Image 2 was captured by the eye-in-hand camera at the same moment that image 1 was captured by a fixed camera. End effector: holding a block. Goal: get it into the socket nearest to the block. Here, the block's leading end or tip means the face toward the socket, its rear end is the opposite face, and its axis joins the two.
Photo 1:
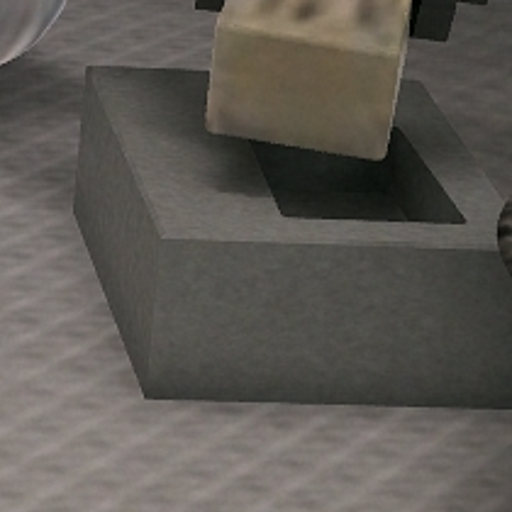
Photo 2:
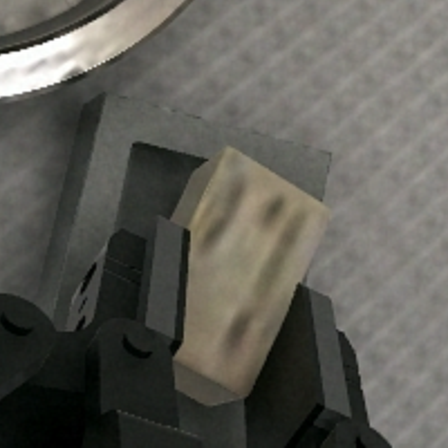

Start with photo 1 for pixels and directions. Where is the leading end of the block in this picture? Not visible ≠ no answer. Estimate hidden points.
(314, 74)
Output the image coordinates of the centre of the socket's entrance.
(345, 170)
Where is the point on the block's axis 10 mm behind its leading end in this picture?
(322, 14)
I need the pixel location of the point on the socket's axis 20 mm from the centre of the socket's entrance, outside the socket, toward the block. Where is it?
(361, 37)
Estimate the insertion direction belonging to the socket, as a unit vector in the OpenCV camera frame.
[-0.09, 0.93, 0.36]
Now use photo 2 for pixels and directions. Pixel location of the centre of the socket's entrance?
(170, 254)
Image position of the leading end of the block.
(205, 286)
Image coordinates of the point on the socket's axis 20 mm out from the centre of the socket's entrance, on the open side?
(198, 255)
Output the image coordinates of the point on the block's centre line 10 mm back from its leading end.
(224, 277)
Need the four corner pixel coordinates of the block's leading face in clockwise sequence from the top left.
(194, 168), (296, 230), (216, 413), (102, 350)
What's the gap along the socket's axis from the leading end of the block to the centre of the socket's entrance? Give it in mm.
13 mm
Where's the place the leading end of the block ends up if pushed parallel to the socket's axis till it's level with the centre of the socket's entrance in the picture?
(187, 284)
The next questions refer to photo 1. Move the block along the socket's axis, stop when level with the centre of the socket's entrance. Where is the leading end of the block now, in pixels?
(304, 156)
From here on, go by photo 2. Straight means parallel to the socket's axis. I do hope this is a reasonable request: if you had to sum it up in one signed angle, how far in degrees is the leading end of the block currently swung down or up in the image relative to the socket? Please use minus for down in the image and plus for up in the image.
-13°
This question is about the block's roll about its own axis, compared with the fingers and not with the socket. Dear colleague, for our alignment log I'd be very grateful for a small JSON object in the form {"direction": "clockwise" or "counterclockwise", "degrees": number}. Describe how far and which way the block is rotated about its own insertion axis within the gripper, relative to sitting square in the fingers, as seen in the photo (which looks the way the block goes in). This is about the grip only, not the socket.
{"direction": "clockwise", "degrees": 5}
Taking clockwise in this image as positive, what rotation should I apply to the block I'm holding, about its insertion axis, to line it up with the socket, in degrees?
-17°
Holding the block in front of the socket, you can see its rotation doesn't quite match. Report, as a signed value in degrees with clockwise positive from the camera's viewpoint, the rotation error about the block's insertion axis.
+17 degrees
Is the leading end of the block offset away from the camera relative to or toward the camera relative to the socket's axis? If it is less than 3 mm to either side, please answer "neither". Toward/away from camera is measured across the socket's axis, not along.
Away
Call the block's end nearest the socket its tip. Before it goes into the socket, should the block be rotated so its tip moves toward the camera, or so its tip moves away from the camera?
It should be rotated so its tip moves away from the camera.
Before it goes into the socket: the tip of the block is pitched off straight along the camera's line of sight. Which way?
Toward the lens
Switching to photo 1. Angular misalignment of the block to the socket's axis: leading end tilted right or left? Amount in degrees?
1° left
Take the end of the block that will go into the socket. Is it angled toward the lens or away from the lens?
Away from the lens
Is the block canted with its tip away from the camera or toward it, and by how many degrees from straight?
Tip away from the camera, 13°
